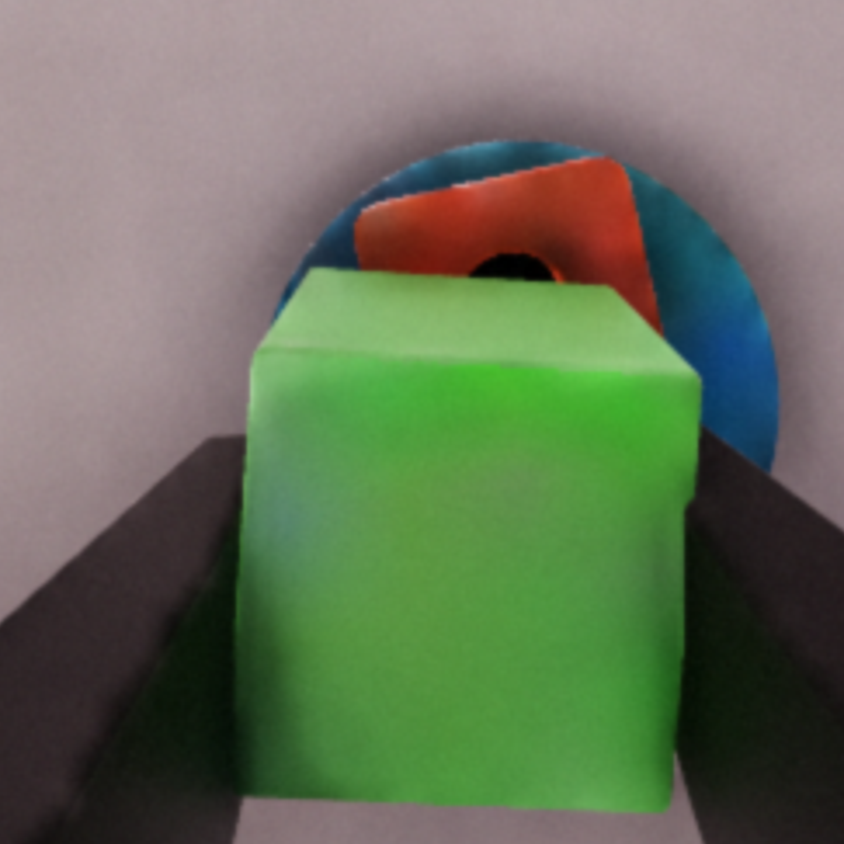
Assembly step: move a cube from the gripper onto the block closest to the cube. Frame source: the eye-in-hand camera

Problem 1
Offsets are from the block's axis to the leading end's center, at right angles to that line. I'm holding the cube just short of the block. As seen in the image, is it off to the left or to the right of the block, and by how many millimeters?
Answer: To the left, 7.5 mm
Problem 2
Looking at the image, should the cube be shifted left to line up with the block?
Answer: No
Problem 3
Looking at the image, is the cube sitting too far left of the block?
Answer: Yes
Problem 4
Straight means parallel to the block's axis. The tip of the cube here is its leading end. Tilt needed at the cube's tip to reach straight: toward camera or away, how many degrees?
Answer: Away, 4°
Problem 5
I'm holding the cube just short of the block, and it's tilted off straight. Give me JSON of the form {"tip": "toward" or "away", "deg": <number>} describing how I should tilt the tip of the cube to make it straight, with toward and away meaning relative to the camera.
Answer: {"tip": "away", "deg": 4}
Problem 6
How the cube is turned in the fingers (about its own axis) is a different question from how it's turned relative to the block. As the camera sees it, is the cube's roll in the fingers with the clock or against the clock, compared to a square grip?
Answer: with the clock
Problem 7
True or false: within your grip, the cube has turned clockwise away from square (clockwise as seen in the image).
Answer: True
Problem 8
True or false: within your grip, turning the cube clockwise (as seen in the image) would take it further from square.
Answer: True
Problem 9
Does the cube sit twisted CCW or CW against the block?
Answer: It sits twisted 16° CW.
